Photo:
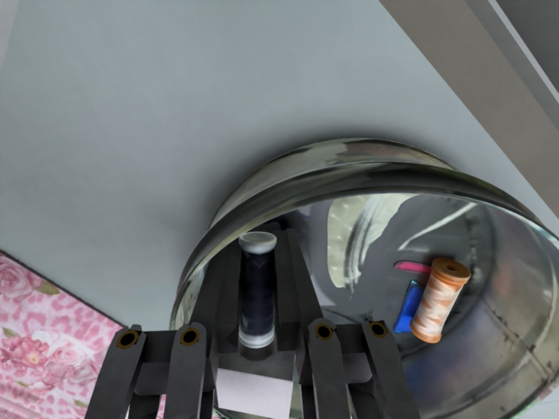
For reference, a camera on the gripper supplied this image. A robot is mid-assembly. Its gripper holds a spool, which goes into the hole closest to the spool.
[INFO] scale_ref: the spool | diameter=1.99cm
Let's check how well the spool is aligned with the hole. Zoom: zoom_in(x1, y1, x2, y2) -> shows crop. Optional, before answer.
zoom_in(140, 190, 360, 410)
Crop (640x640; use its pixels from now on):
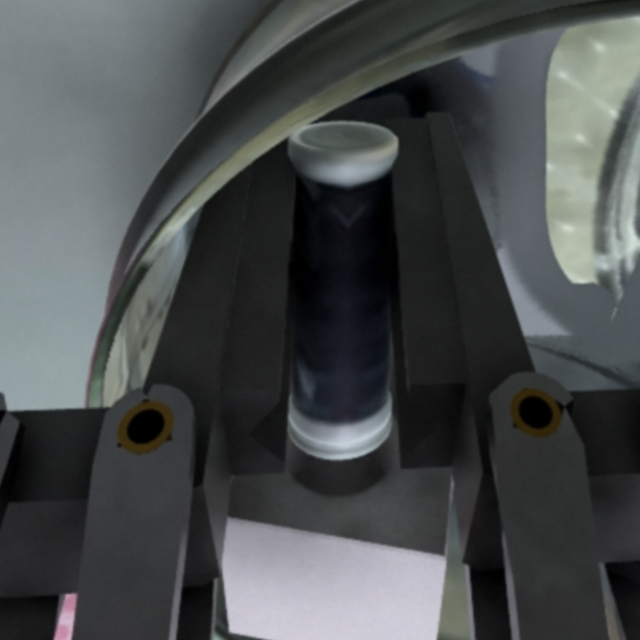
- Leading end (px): (340, 424)
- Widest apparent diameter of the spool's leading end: 104 px
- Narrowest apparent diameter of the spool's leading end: 71 px
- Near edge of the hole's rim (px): (339, 496)
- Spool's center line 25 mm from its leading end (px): (341, 306)
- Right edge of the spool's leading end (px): (391, 422)
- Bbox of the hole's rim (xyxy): [280, 387, 399, 496]
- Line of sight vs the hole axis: 36°
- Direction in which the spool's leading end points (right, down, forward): [-0.03, 0.98, 0.19]
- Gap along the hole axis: 4.1 mm
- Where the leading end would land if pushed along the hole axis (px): (339, 438)

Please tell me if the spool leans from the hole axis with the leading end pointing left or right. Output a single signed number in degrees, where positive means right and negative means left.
0

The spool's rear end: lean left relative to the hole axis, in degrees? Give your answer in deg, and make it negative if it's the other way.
0

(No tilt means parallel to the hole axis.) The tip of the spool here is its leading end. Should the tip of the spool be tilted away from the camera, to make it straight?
Yes
